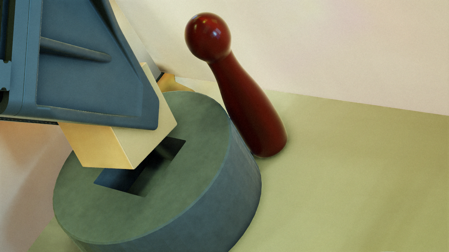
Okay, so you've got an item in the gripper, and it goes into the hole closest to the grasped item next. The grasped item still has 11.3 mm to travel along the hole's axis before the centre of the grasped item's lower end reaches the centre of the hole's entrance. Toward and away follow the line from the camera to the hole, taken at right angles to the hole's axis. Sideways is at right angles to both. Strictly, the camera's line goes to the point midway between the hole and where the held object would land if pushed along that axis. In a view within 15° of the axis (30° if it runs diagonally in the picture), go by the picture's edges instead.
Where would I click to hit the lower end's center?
(130, 145)
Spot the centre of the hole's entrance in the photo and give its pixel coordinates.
(139, 162)
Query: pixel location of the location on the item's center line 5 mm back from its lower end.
(124, 135)
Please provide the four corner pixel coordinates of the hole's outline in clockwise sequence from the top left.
(134, 129), (186, 140), (145, 197), (92, 183)
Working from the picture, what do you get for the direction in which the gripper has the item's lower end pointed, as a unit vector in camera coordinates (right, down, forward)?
[0.38, 0.81, 0.45]
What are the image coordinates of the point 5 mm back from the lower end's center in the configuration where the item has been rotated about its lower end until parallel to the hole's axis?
(124, 137)
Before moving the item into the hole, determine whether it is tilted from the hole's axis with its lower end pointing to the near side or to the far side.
near side
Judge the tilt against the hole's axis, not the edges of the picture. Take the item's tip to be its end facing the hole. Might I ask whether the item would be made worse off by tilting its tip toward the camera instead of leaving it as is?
Yes
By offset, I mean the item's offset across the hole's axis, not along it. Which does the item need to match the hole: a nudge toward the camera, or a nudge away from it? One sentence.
It needs a nudge away from the camera.
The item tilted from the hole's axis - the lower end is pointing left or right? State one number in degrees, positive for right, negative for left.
-7
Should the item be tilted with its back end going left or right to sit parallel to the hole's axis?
left
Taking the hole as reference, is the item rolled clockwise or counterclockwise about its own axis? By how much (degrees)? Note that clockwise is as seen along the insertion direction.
5° counterclockwise
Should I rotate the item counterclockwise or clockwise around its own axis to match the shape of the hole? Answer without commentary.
clockwise
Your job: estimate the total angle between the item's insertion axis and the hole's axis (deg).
13
